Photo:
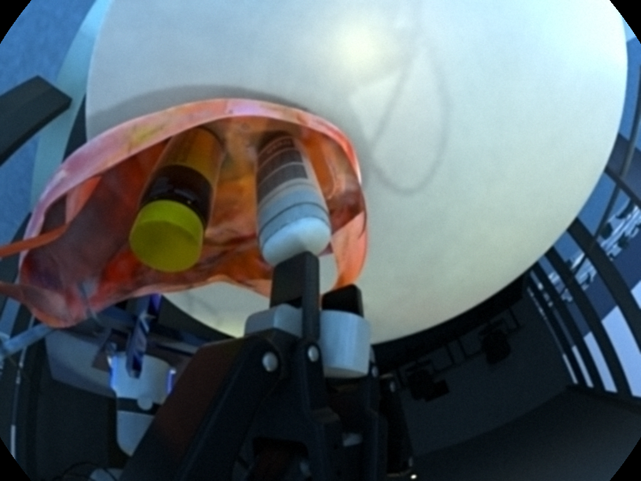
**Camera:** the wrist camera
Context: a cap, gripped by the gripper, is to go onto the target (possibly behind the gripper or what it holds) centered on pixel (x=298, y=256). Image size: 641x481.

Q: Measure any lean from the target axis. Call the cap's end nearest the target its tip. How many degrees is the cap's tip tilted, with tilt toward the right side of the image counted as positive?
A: 19°

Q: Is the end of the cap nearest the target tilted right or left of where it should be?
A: right

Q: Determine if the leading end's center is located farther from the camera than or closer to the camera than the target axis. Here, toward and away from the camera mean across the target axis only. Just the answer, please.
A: Farther

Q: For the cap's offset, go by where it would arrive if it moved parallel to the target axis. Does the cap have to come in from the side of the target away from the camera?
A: Yes

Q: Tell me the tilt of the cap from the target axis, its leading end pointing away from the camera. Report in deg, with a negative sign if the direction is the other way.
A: -6

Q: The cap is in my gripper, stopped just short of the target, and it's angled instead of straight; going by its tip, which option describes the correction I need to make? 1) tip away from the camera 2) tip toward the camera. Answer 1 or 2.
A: 1
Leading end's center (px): [320, 324]
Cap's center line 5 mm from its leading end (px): [319, 335]
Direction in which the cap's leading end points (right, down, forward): [0.13, -0.80, 0.58]

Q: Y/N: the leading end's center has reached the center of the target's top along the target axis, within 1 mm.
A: No
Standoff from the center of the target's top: 38.1 mm
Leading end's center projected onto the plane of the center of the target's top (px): [305, 257]
